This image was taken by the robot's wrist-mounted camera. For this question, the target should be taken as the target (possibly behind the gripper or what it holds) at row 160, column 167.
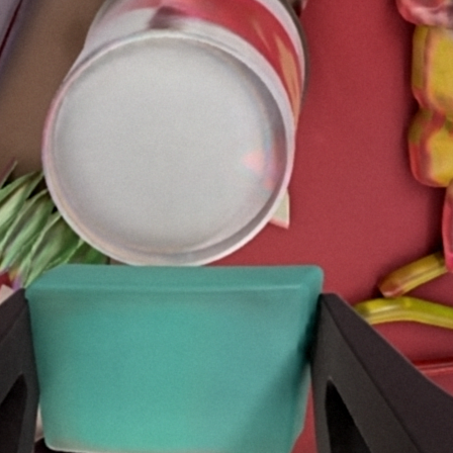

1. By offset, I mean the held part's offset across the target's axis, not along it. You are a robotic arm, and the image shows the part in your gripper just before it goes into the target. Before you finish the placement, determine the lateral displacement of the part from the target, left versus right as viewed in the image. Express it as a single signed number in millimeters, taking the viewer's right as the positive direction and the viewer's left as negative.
+6 mm

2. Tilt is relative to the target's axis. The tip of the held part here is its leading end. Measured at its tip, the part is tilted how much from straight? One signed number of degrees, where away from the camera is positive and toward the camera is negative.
+2°

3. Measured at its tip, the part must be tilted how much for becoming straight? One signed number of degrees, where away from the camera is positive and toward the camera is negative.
-2°

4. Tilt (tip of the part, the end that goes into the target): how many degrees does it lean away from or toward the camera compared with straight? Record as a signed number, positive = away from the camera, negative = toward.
2°

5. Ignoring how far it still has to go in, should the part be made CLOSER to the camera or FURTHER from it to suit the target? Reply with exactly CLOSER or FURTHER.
CLOSER

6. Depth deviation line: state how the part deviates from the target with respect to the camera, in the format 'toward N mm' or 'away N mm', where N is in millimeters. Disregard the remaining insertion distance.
away 26 mm
